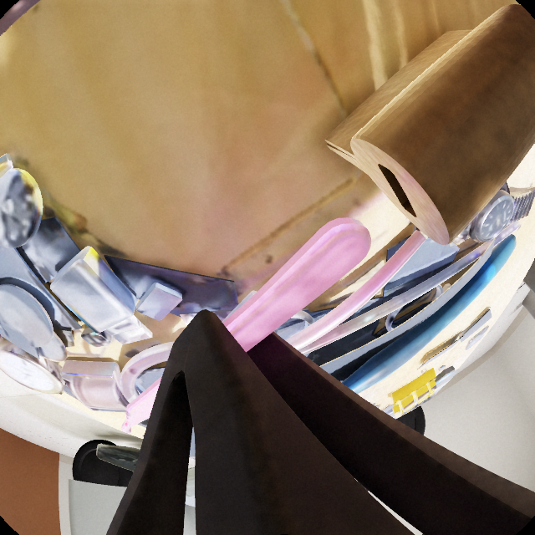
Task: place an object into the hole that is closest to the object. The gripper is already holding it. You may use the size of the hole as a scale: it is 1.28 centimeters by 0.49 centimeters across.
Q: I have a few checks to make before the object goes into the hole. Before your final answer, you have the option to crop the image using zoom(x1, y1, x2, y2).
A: zoom(240, 120, 510, 390)
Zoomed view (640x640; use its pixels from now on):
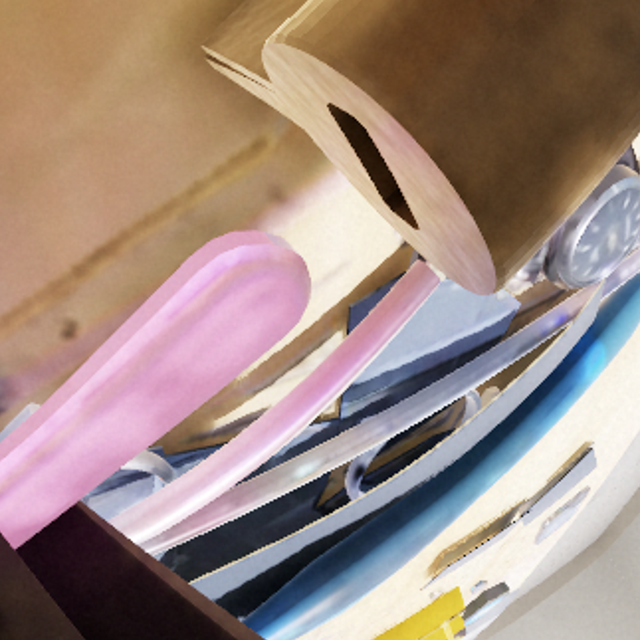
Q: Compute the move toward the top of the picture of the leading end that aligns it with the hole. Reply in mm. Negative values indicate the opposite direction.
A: 0.3
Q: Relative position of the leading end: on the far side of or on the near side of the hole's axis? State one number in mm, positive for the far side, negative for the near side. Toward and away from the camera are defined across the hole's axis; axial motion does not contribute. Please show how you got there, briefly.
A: Leading end at (298, 252), hole at (377, 170)
Gap along the axis ≈ 8.1 mm
Pushed straight in, it lands at (374, 179)
Its miss has a component of 8.6 px to the far side
Scale that way ≈ 2.94 px/mm
Offset = 8.6 / 2.94 = 2.9 mm
Answer: 2.9
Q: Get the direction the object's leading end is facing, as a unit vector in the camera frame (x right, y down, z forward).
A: [0.68, -0.64, -0.36]
